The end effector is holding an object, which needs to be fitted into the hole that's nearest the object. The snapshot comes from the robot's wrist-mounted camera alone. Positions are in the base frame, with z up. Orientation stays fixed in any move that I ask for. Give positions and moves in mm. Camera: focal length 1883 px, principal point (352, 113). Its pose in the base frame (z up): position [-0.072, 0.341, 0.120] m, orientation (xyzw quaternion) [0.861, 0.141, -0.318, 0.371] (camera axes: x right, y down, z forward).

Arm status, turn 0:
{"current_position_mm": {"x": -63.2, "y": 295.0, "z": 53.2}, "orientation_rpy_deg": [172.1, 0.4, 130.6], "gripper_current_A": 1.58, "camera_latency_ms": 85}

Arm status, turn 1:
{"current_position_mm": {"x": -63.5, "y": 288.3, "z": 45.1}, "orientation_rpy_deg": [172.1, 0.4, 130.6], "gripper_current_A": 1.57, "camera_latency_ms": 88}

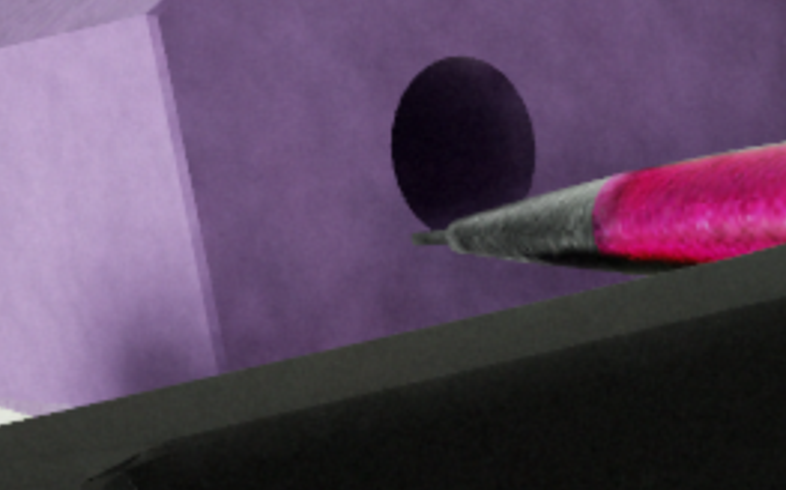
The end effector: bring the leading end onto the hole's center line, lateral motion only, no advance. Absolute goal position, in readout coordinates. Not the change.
{"x": -65.0, "y": 290.0, "z": 36.9}
